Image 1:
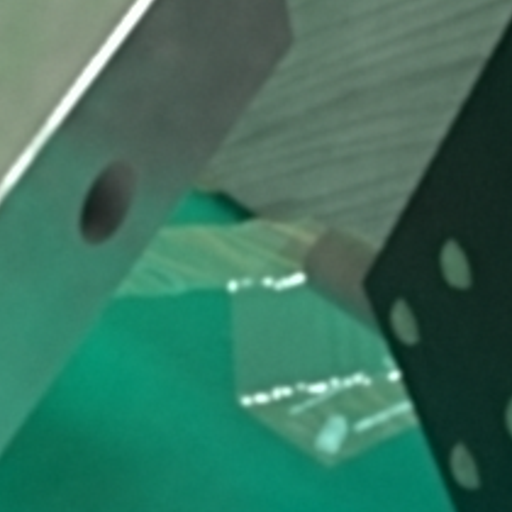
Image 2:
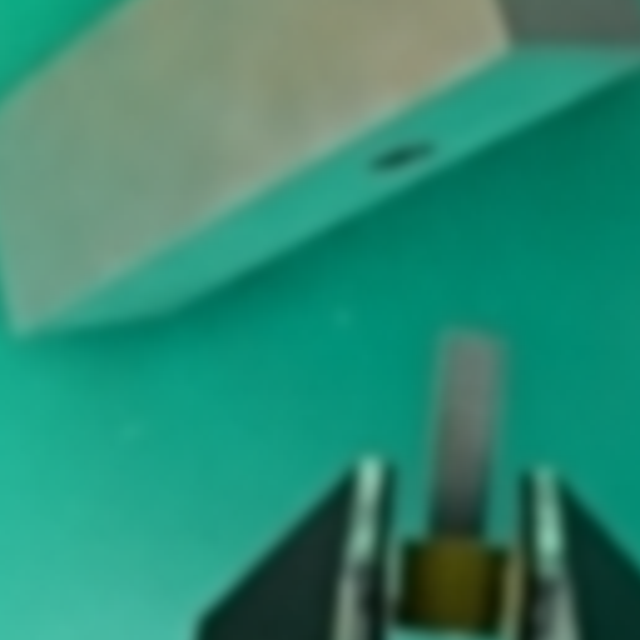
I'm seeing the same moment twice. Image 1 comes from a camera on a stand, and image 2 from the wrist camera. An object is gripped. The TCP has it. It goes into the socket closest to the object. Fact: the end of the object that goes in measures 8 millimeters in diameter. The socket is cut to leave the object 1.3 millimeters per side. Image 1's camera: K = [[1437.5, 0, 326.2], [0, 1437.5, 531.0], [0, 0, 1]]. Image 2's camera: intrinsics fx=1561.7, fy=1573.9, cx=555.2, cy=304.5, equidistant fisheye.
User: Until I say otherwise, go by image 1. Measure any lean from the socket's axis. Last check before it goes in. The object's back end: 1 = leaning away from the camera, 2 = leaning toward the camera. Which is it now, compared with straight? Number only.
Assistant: 2

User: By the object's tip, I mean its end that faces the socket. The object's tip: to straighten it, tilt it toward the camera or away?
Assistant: Toward, by 22.6°.

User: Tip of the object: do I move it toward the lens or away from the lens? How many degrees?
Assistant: Toward the lens, 22.6°

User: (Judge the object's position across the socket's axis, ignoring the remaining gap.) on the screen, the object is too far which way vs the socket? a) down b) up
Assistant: b

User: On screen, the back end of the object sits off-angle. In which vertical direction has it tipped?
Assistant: Down
